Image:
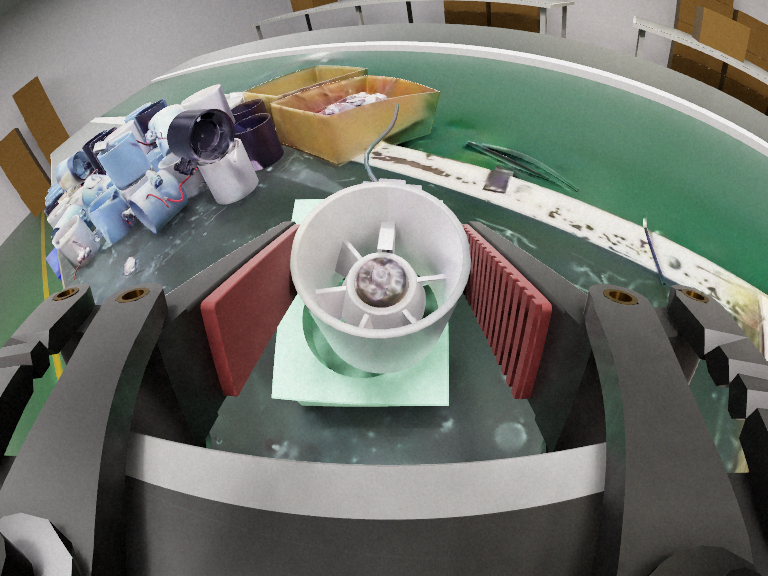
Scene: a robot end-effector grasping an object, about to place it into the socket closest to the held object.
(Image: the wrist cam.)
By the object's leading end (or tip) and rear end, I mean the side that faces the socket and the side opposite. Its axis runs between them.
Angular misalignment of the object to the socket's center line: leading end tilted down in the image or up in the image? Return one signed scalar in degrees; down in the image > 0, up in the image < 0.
+6
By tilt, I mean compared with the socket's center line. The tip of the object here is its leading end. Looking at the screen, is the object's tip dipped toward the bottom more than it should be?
Yes
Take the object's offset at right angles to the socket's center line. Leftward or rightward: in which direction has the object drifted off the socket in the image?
Rightward
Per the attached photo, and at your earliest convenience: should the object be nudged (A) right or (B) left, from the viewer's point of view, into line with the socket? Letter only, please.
B
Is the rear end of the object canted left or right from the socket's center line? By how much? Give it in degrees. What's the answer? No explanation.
0°
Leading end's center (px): [382, 312]
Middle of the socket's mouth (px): [361, 316]
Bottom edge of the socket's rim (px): [361, 378]
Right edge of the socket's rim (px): [423, 316]
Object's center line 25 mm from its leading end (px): [381, 289]
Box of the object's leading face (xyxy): [322, 259, 443, 373]
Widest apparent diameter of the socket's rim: 121 px
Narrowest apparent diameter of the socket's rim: 117 px
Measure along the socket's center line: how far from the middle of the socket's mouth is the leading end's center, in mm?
Unclear when looking along the axis: about 0 to 8 mm. A look from the side would help.
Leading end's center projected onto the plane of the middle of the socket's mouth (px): [383, 315]
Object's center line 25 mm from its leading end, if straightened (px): [381, 296]
